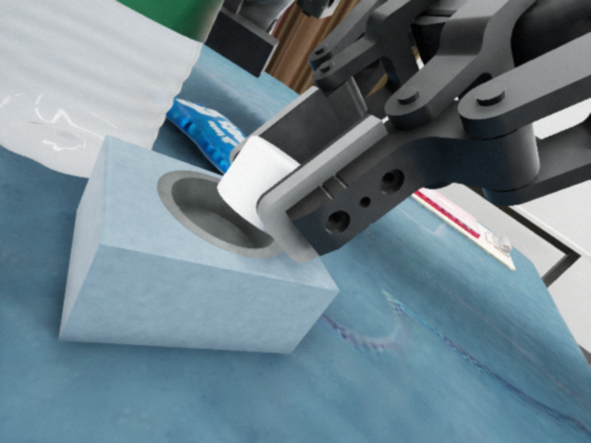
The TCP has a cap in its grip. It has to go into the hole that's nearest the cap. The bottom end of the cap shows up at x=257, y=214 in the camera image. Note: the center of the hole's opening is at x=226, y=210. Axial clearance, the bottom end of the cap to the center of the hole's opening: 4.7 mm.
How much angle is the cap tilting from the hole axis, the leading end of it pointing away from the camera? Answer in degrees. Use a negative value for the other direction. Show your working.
If it were straight, the cap would be seen about 67° from end-on
It's seen about 76° from end-on
Its top leans 76 - 67 = 9° away from the camera, so its leading end points towards the camera
So: -9
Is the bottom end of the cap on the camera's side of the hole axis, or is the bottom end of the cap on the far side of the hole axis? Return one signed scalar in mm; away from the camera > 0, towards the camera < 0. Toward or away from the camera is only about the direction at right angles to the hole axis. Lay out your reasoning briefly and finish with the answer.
Leading end at x=257, y=214, hole at x=226, y=210
Gap along the axis ≈ 4.7 mm
Pushed straight in, it lands at x=250, y=226
Its miss has a component of 1.5 px towards the camera
Scale that way ≈ 1.39 px/mm
Offset = 1.5 / 1.39 = 1.1 mm
So: -1.1
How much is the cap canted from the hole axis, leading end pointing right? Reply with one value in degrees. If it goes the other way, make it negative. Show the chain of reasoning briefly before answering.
Leading end at x=257, y=214
10 mm back along its center line: x=277, y=188
If it were straight, that would be at x=273, y=187
The difference has a component of 3.8 px right
At about 3.37 px/mm, that's 3.8 / 3.37 = 1.1 mm
Its top leans asin(1.1 / 10) = 6° that way, so its leading end points left
So: -6
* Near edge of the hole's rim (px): x=209, y=234
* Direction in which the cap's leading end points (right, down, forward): [-0.61, 0.77, 0.19]
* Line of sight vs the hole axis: 65 degrees
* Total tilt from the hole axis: 11 degrees
